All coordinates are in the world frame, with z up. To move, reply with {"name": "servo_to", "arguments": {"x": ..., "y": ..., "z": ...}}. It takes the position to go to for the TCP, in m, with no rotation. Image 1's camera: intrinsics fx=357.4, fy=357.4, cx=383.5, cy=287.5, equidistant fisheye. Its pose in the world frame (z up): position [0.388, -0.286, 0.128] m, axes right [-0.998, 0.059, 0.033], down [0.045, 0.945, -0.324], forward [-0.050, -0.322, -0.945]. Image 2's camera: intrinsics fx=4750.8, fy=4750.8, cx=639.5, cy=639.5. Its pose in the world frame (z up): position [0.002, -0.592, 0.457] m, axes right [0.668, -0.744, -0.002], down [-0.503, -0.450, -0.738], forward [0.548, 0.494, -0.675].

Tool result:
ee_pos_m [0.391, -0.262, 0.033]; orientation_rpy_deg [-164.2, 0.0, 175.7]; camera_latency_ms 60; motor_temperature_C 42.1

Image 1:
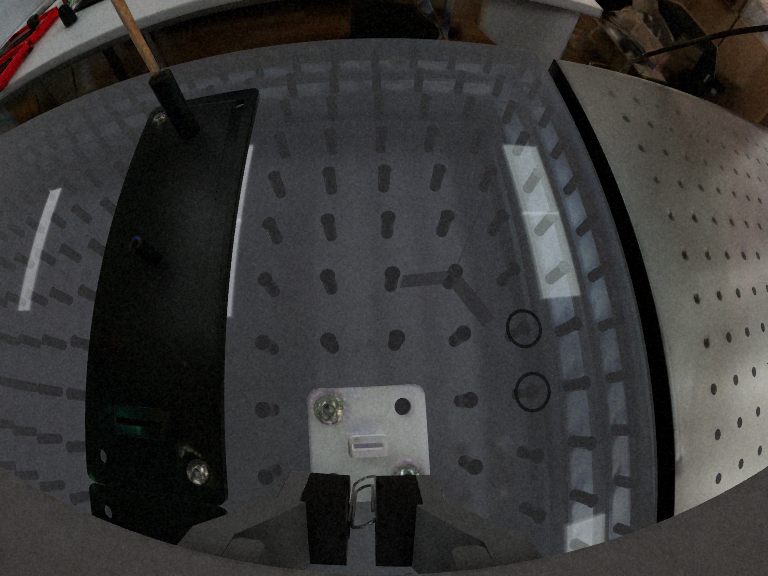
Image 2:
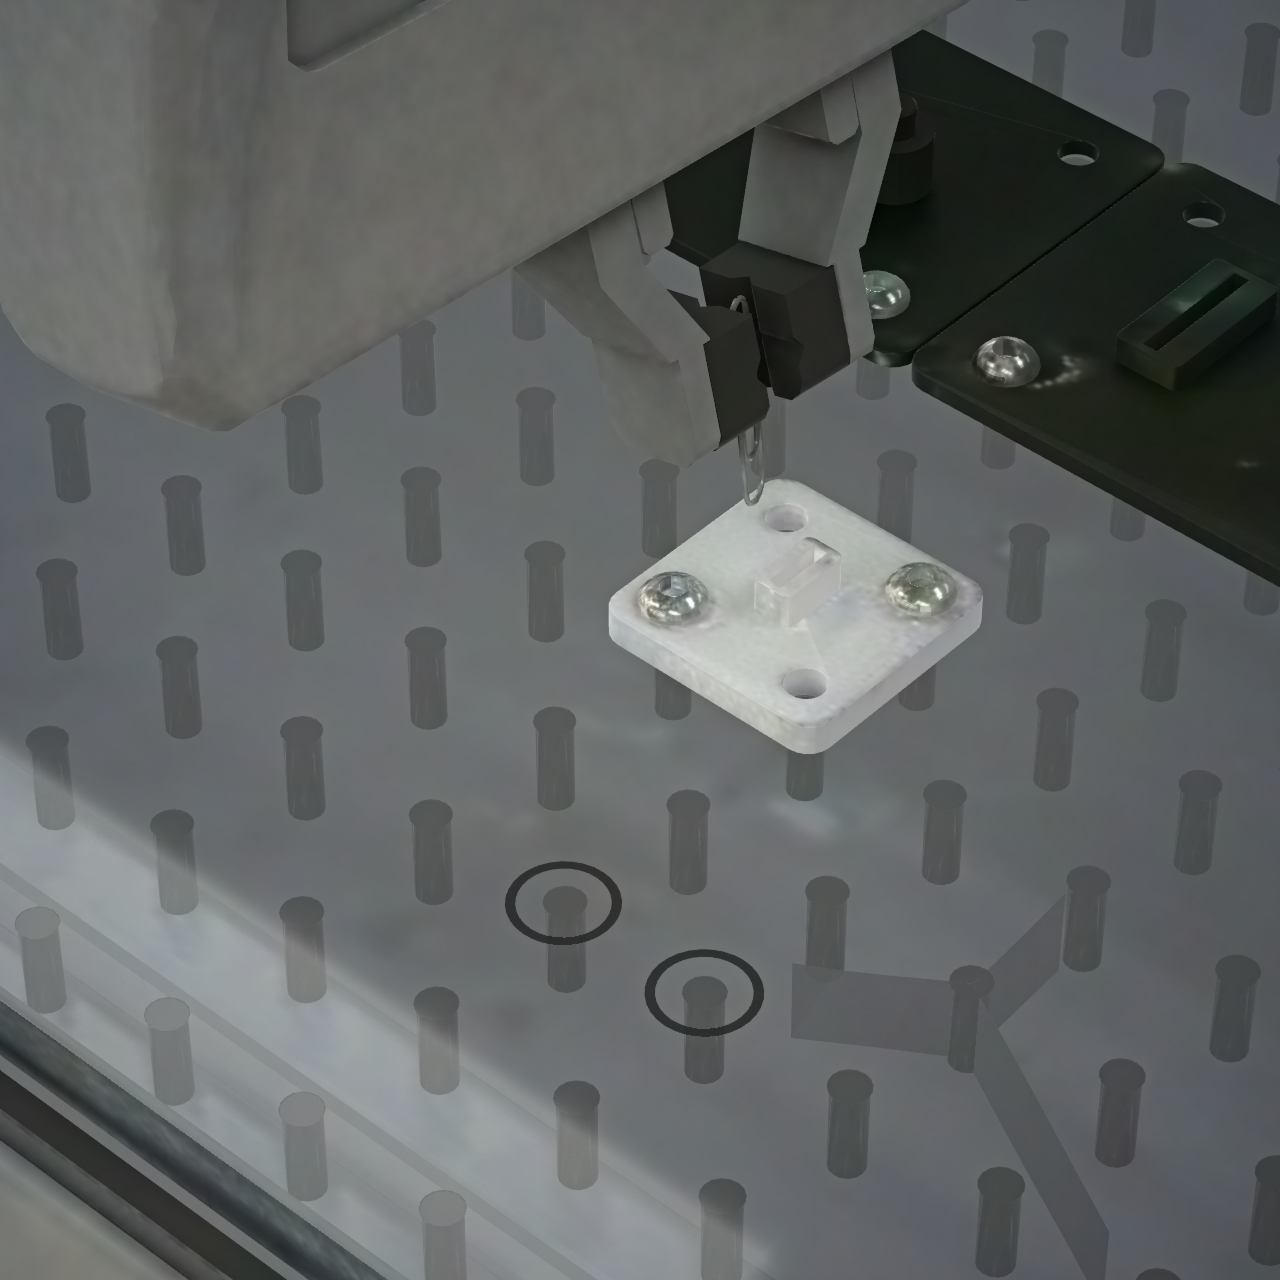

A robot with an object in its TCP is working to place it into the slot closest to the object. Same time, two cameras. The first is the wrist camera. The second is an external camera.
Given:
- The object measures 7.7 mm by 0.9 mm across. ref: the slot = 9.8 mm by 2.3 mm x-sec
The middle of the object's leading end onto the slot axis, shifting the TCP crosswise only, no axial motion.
{"name": "servo_to", "arguments": {"x": 0.390, "y": -0.271, "z": 0.033}}
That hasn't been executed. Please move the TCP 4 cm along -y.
{"name": "servo_to", "arguments": {"x": 0.391, "y": -0.302, "z": 0.033}}
